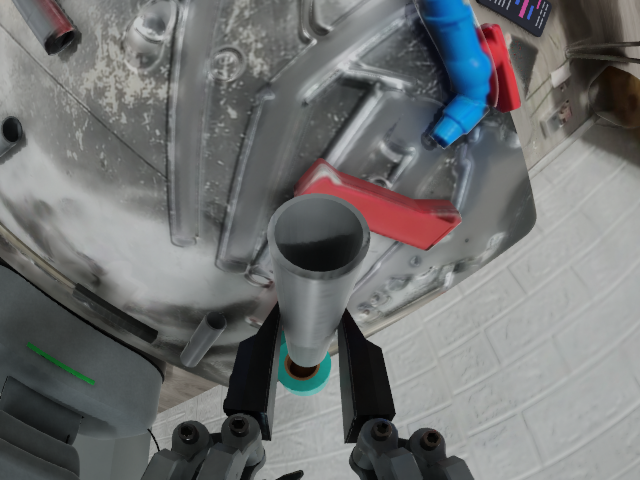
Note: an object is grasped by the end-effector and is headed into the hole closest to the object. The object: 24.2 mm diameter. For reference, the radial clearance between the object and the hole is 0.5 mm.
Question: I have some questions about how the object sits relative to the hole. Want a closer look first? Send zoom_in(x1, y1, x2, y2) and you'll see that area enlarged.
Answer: zoom_in(240, 250, 400, 410)
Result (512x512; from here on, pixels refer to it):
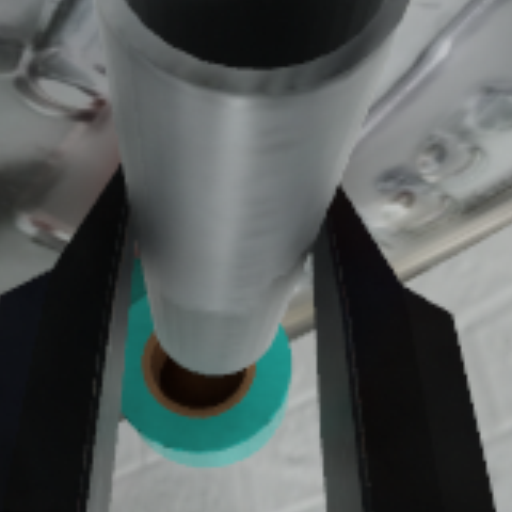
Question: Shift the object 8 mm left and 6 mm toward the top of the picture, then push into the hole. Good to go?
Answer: No. Tilt the object's tail end 3.9° left and 3.8° toward the top of the picture, pivoting on its leading end. Then make that move, and slide it straight in.
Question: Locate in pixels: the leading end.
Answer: (215, 314)
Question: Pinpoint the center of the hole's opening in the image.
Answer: (198, 363)
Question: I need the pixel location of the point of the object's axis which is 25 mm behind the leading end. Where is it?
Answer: (218, 283)
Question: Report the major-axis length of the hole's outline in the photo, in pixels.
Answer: 96 px
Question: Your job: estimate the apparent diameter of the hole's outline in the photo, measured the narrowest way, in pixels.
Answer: 91 px
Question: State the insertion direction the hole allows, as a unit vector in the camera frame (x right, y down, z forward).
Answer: [0.01, 0.61, 0.80]
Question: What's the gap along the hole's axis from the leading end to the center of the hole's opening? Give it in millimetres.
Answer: Unclear from nearly end-on: roughly 46 to 72 mm. A side view would settle it.
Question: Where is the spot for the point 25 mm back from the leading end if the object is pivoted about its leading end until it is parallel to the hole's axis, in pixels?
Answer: (208, 273)
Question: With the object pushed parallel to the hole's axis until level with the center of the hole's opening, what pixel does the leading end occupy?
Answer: (227, 385)
